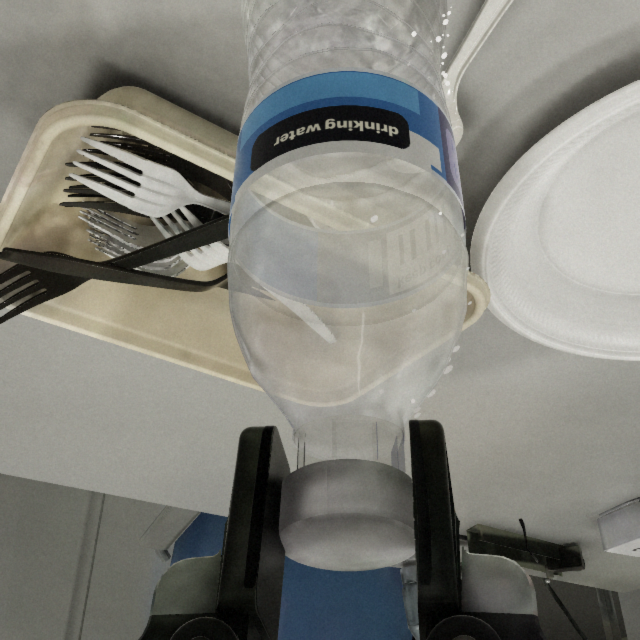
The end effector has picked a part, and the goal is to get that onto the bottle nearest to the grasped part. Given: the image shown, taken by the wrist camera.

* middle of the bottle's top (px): (348, 477)
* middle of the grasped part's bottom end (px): (348, 491)
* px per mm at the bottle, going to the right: 4.7
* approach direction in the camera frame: [0.01, -0.83, 0.56]
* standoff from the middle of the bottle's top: 3.0 mm
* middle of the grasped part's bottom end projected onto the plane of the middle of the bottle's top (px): (347, 477)
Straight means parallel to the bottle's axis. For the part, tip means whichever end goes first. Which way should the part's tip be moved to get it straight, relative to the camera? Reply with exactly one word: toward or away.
toward
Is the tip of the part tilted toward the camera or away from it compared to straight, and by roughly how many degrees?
Away from the camera, 6°
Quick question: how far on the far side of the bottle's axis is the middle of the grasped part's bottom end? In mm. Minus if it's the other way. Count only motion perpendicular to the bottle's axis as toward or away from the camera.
-0.2
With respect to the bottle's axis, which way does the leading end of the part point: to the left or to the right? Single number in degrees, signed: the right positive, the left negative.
0
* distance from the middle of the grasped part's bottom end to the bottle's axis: 0.3 mm
